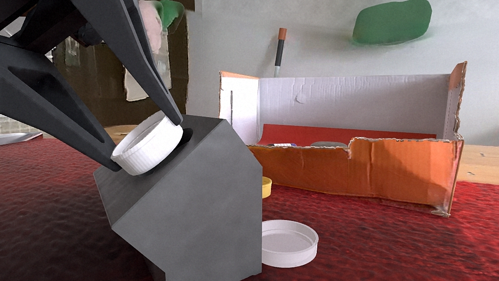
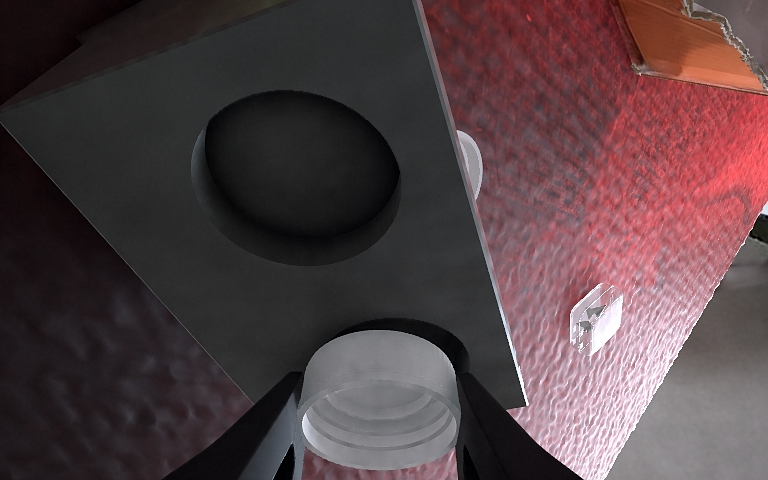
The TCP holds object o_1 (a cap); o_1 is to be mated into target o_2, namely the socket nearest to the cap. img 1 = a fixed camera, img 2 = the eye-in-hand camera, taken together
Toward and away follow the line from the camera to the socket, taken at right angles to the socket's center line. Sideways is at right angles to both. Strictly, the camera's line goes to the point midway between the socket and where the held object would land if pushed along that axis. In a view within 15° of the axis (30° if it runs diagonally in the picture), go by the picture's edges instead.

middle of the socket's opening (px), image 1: (165, 151)
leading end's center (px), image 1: (158, 152)
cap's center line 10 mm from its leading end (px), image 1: (144, 137)
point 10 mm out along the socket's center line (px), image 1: (151, 136)
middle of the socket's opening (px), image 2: (394, 368)
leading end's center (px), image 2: (380, 374)
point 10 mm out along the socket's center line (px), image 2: (394, 407)
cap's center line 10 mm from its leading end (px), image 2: (379, 413)
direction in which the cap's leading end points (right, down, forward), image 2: [0.01, -0.64, 0.77]
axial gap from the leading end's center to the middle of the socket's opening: 2 mm
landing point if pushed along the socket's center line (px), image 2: (380, 367)
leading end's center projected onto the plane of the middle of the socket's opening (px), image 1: (160, 154)

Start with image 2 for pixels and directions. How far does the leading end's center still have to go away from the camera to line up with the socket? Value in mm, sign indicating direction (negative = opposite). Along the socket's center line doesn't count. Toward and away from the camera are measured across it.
0
